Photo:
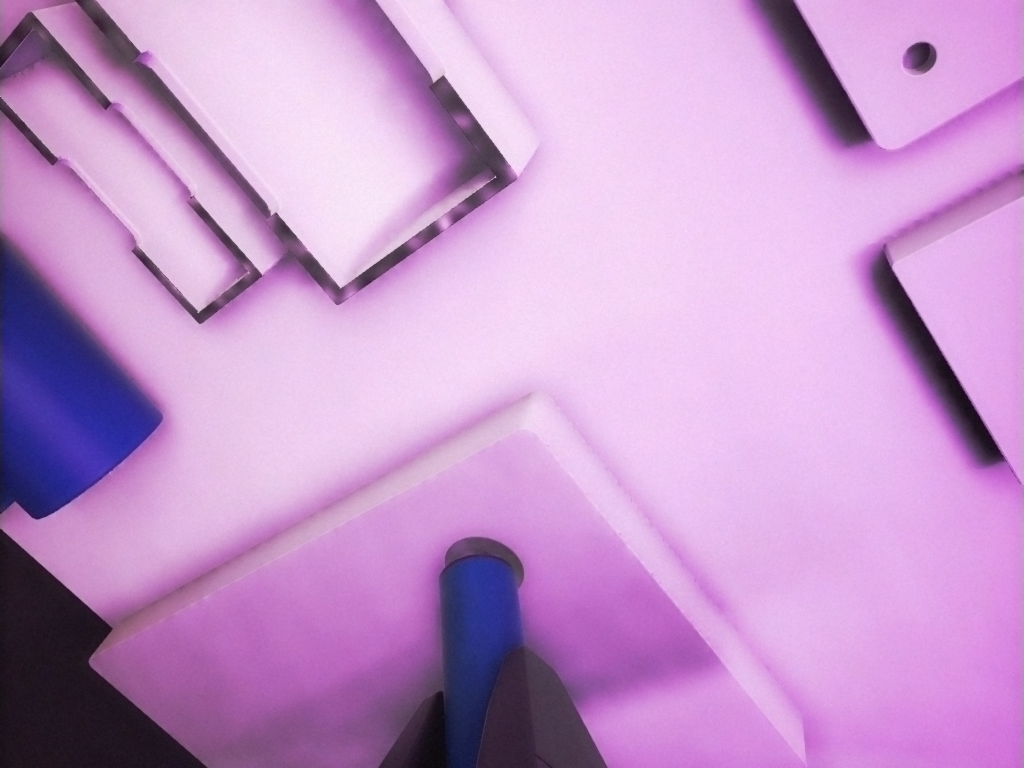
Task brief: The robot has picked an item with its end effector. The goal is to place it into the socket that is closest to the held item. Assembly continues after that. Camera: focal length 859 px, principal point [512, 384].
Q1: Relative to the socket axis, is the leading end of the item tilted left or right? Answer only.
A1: left
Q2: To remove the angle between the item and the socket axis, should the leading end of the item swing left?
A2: no
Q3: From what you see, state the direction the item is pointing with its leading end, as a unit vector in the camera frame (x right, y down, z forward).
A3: [-0.10, -0.61, 0.79]
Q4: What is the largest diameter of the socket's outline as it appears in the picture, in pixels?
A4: 80
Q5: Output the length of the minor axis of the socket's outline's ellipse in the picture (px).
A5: 58
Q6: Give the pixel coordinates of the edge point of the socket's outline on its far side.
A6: [474, 595]
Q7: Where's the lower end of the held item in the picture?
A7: [477, 578]
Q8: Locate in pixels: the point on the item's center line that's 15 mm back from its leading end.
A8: [482, 641]
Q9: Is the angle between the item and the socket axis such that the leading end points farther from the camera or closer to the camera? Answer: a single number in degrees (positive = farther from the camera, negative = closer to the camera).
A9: -2
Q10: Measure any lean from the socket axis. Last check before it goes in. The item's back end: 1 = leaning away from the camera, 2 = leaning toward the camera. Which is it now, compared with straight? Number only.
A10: 1
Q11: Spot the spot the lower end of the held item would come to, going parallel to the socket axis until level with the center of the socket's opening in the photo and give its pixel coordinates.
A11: [484, 558]
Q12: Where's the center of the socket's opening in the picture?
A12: [483, 568]
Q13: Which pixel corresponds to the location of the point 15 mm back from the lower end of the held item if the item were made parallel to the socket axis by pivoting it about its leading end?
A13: [457, 634]
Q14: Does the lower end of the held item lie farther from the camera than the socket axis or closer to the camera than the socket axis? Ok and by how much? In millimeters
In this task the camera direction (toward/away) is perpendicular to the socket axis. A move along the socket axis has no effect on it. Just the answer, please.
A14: 2.8 mm closer
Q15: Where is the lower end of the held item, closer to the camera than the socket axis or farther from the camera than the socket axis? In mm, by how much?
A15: 2.8 mm closer
